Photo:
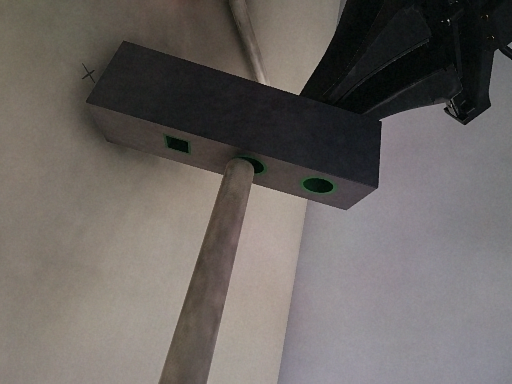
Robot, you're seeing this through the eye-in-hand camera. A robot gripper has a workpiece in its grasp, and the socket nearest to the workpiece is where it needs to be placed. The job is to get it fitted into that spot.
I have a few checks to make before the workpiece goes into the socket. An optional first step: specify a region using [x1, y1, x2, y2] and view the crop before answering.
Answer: [170, 130, 310, 270]
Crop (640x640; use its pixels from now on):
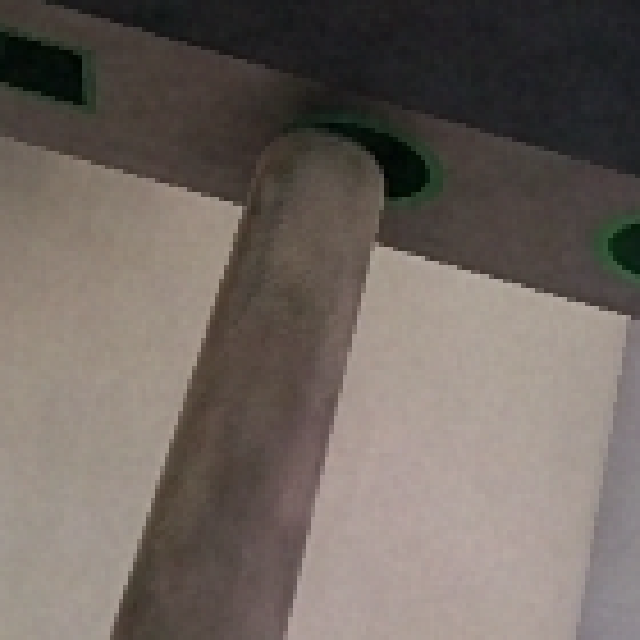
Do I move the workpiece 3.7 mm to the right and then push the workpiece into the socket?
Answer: Not yet. Tilt the workpiece's tail end 14° further from the camera, pivoting on its leading end. Then make that move, and guide it straight in.
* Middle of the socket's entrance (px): (361, 162)
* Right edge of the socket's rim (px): (427, 181)
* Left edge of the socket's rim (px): (294, 143)
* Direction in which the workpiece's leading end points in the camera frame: [0.16, -0.77, 0.62]
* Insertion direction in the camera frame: [0.22, -0.88, 0.42]
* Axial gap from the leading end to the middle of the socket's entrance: 1.3 mm
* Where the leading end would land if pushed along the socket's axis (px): (328, 155)
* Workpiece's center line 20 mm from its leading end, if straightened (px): (279, 325)
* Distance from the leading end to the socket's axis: 3.8 mm
